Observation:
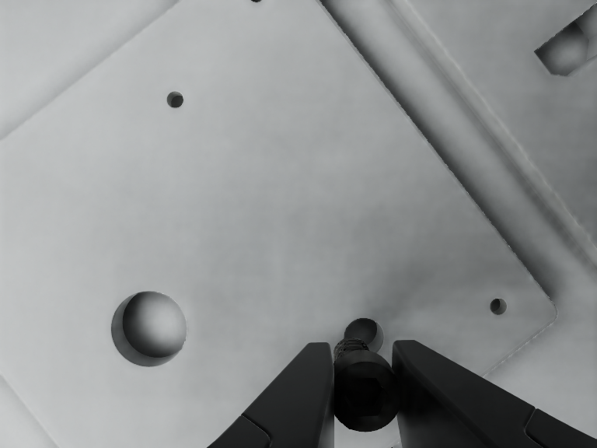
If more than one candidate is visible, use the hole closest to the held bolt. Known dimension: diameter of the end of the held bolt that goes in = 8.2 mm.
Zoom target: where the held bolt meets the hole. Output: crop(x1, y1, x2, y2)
crop(290, 300, 430, 440)
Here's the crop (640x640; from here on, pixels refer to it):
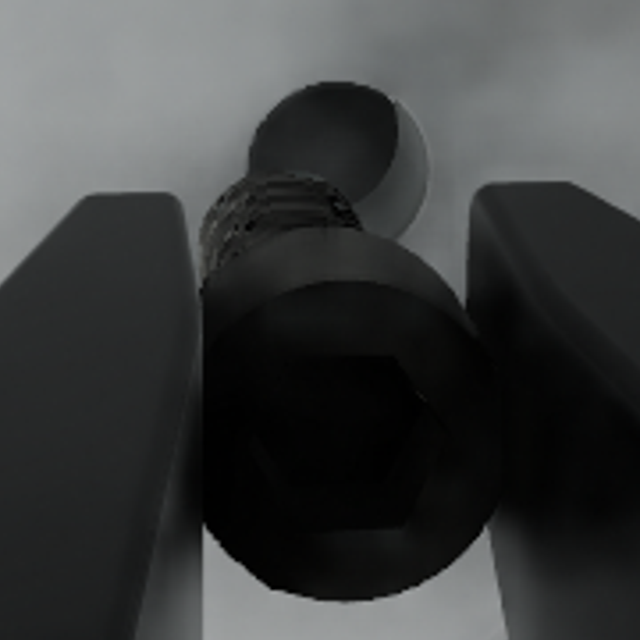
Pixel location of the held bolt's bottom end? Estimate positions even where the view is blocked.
(279, 248)
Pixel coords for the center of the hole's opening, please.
(338, 171)
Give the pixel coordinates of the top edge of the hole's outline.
(338, 81)
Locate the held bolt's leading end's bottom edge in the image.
(279, 331)
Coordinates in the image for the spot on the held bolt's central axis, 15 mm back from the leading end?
(311, 339)
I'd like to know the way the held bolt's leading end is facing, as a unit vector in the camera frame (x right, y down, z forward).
[0.00, -0.03, 1.00]
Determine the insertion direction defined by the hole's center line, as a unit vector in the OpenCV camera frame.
[0.00, -0.01, 1.00]
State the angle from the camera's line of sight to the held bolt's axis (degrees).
16
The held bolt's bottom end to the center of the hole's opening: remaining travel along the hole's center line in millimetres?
Can't tell exactly from nearly end-on: about 0 to 9 mm. A look from the side would help.
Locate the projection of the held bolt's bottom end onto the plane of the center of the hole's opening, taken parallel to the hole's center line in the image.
(274, 235)
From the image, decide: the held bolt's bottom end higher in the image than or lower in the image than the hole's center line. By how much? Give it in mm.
3.2 mm lower
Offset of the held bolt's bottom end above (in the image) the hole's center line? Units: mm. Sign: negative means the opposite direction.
-3.2
